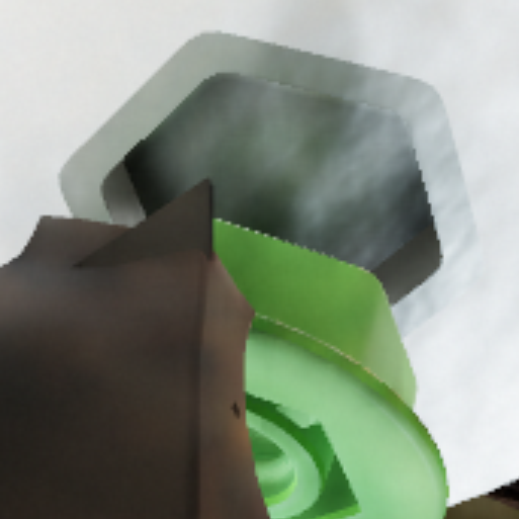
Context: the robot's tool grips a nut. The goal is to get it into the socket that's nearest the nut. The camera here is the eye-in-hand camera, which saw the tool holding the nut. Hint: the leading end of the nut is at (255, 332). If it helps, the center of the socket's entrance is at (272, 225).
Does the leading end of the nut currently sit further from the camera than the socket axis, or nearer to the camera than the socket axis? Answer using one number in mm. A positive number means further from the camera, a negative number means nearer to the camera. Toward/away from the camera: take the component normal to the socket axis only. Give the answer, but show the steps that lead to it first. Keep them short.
Leading end at (255, 332), socket at (272, 225)
Gap along the axis ≈ 5.9 mm
Pushed straight in, it lands at (261, 288)
Its miss has a component of 63.8 px further from the camera
Scale that way ≈ 9.93 px/mm
Offset = 63.8 / 9.93 = 6.4 mm
Answer: 6.4

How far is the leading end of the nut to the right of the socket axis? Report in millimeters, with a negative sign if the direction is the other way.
-0.3

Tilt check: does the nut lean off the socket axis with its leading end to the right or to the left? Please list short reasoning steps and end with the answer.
Leading end at (255, 332)
10 mm back along its center line: (220, 435)
If it were straight, that would be at (244, 417)
The difference has a component of 21.7 px to the left
At about 13.53 px/mm, that's 21.7 / 13.53 = 1.6 mm
Its tail end leans asin(1.6 / 10) = 9° that way, so its leading end points to the right
Answer: Right

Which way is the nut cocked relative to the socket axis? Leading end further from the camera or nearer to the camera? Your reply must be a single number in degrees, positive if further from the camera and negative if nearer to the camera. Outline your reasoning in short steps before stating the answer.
Leading end at (255, 332)
10 mm back along its center line: (220, 435)
If it were straight, that would be at (244, 417)
The difference has a component of 25.2 px further from the camera
At about 9.96 px/mm, that's 25.2 / 9.96 = 2.5 mm
Its tail end leans asin(2.5 / 10) = 14° that way, so its leading end points nearer to the camera
Answer: -14
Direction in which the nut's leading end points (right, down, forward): [0.26, -0.73, 0.63]
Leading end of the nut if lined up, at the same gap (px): (267, 267)
